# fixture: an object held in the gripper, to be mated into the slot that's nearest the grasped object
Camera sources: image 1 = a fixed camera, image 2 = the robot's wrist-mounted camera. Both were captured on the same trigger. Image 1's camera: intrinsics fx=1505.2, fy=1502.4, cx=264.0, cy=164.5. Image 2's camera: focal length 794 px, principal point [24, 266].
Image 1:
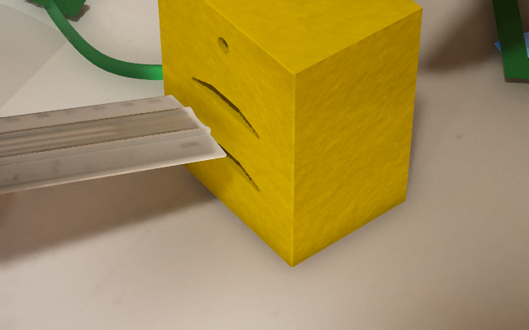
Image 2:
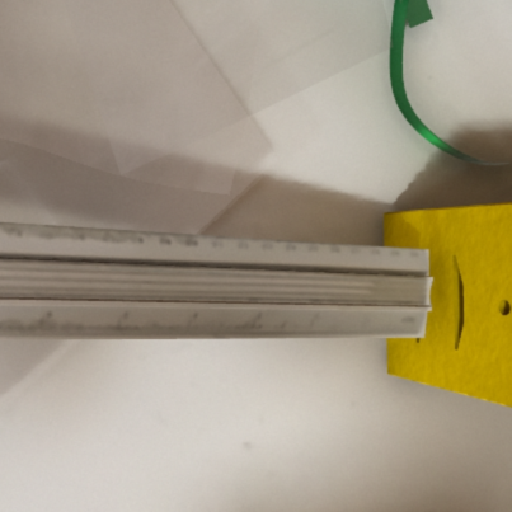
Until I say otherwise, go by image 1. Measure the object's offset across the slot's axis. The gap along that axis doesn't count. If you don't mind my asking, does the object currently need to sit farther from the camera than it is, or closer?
closer

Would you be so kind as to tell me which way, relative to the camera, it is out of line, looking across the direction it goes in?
Away from the camera

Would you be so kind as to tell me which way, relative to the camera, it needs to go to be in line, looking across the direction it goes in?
Toward the camera

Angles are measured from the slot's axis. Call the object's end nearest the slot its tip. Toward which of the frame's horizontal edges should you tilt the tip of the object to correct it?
Toward the top edge

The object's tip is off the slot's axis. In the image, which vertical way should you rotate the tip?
Up

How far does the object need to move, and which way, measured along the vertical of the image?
1.5 mm toward the top

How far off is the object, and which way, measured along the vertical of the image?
1.5 mm toward the bottom

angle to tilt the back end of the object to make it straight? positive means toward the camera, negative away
-11°

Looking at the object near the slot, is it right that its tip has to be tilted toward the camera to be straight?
Yes
